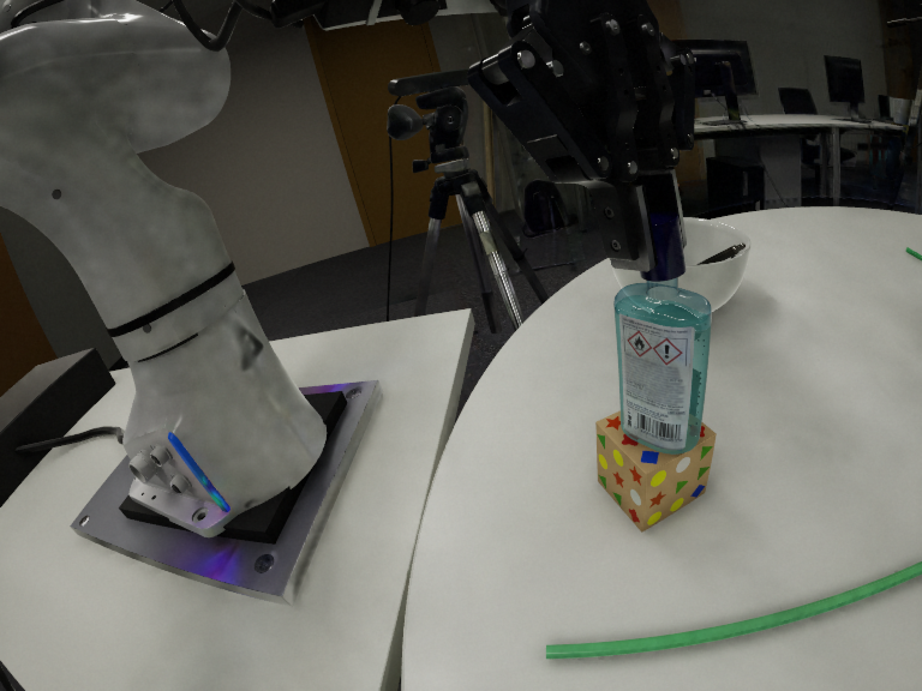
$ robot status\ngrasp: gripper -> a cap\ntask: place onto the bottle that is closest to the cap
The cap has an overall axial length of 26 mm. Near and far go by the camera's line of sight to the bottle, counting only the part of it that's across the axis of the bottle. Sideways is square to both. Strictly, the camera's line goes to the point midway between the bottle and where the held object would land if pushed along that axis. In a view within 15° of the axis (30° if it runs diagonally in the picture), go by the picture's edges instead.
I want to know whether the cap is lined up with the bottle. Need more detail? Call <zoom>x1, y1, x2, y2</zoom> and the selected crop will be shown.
<zoom>620, 200, 750, 330</zoom>
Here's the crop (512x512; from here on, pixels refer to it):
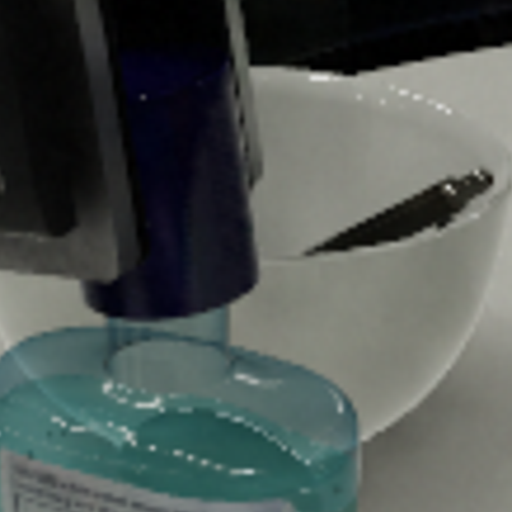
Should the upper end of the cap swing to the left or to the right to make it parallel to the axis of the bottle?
Right
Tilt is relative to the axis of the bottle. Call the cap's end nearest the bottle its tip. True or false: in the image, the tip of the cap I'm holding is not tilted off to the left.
True
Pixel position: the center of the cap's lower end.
(171, 284)
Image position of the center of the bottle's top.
(170, 364)
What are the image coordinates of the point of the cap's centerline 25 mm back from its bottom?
(134, 81)
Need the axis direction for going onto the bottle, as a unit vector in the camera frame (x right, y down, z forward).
[0.23, 0.85, 0.48]
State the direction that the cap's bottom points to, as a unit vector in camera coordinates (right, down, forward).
[0.33, 0.86, 0.40]
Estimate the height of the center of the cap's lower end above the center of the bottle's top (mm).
9.4 mm
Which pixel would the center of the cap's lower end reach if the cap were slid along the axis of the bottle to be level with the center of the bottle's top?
(174, 356)
